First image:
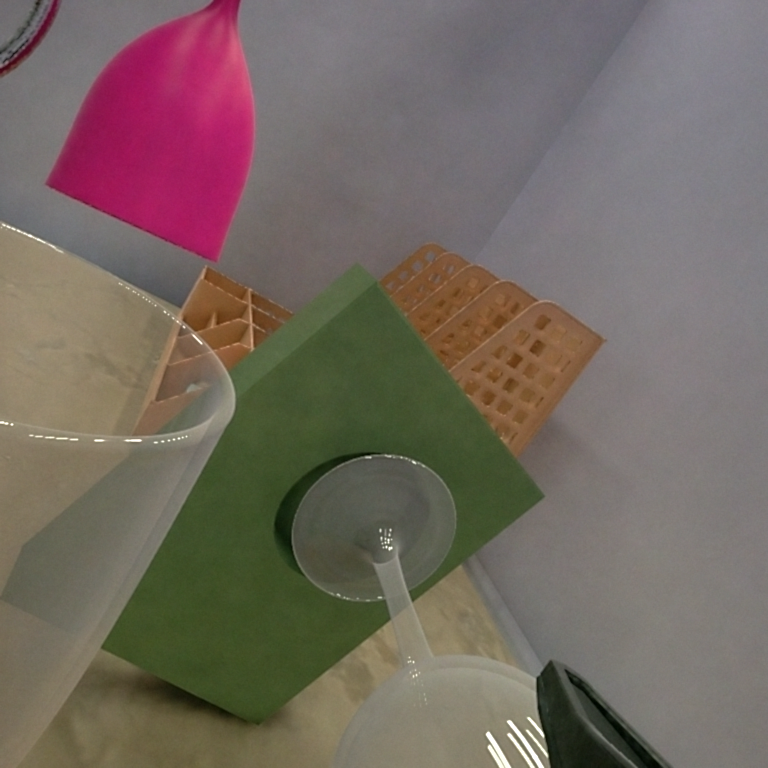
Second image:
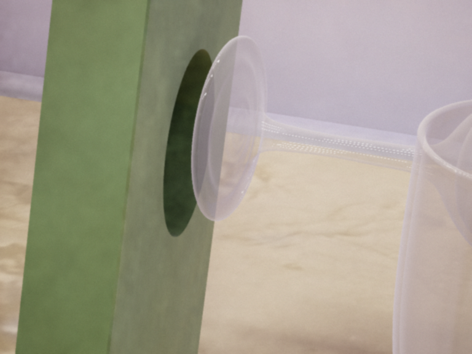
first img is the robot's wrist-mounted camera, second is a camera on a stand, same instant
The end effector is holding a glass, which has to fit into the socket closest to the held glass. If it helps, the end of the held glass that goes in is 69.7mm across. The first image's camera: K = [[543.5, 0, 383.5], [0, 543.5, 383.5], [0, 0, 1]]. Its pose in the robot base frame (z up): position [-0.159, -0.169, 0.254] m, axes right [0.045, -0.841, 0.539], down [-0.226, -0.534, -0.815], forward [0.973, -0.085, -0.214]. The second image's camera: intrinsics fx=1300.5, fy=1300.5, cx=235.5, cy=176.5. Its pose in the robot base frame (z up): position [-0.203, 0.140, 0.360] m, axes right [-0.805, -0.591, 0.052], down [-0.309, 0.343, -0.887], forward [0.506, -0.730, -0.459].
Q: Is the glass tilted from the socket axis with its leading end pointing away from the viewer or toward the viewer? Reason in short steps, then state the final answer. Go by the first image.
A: If it were straight, the glass would be seen about 43° from end-on
It's seen about 35° from end-on
Its back end leans 43 - 35 = 8° toward the viewer, so its leading end points away from the viewer
Answer: away

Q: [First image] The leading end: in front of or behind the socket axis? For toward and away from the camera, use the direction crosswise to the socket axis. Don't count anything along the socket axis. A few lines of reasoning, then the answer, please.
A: The first image: leading end at [375, 528], socket at [354, 521]
The second image: leading end at [227, 128], socket at [190, 143]
Let g be the gap along the axis, d the offset away from the first image's camera, and s the offset to the right in the first image
s ≈ 7.1 mm
In the first image it looks 6.2 mm out along the axis: 0.66 g + 0.75 d - 0.02 s = 6.2
In the second image it looks 12.8 mm out along the axis: 0.97 g + 0.22 d + 0.05 s = 12.8
Solving: g = 13.6 mm, d = -3.5 mm
Answer: in front

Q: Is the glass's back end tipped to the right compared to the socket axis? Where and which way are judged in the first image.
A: no

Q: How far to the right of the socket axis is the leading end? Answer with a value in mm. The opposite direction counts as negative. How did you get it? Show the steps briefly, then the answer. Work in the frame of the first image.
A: Leading end at [375, 528], socket at [354, 521]
Gap along the axis ≈ 13.6 mm
Pushed straight in, it lands at [367, 509]
Its miss has a component of 16.0 px to the right
Scale that way ≈ 2.27 px/mm
Offset = 16.0 / 2.27 = 7.0 mm
Answer: 7.0

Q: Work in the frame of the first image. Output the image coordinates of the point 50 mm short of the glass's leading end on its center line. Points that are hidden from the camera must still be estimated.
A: [402, 611]

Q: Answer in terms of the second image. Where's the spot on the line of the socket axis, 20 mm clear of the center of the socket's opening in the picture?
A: [241, 151]

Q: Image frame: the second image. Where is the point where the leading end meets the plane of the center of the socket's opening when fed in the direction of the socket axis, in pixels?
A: [192, 122]
